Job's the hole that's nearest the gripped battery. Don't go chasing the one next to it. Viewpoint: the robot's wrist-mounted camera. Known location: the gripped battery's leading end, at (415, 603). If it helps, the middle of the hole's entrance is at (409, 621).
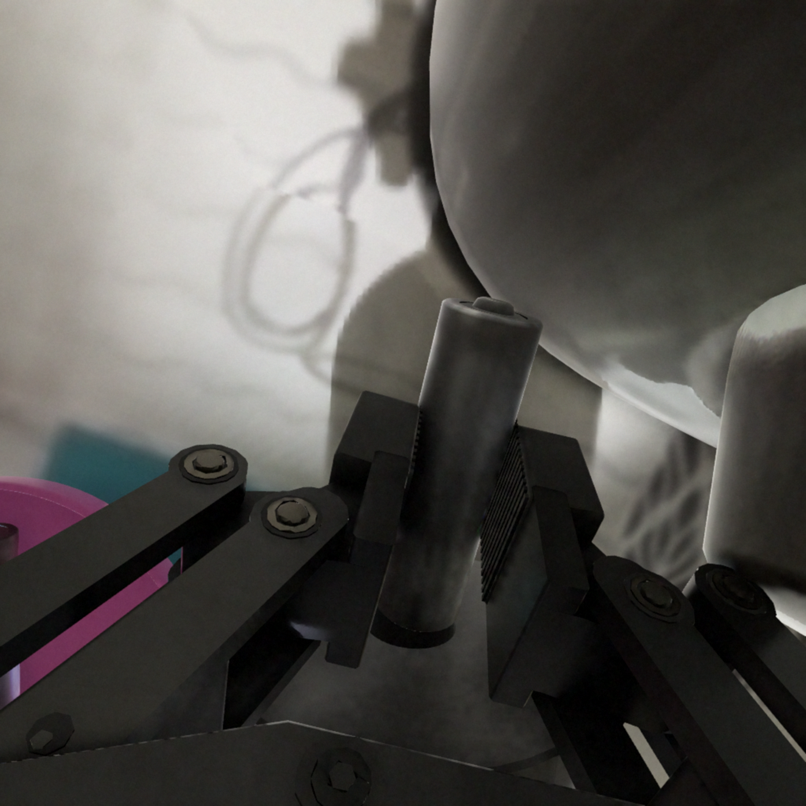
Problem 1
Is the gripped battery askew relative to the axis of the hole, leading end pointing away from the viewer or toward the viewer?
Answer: away
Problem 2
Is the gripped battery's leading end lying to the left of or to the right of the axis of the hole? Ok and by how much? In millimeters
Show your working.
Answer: Leading end at (415, 603), hole at (409, 621)
Gap along the axis ≈ 3.1 mm
Pushed straight in, it lands at (413, 621)
Its miss has a component of 3.8 px to the right
Scale that way ≈ 6.39 px/mm
Offset = 3.8 / 6.39 = 0.6 mm
Answer: right, 0.6 mm
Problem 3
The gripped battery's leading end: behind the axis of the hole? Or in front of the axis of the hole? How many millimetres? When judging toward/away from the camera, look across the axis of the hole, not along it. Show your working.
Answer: Leading end at (415, 603), hole at (409, 621)
Gap along the axis ≈ 3.1 mm
Pushed straight in, it lands at (413, 621)
Its miss has a component of 0.4 px away from the viewer
Scale that way ≈ 3.36 px/mm
Offset = 0.4 / 3.36 = 0.1 mm
Answer: behind, 0.1 mm
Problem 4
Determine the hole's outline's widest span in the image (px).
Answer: 93 px
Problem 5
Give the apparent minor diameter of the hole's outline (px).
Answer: 49 px
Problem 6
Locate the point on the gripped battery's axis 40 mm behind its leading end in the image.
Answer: (480, 359)
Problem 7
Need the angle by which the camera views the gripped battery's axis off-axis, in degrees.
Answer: 53°
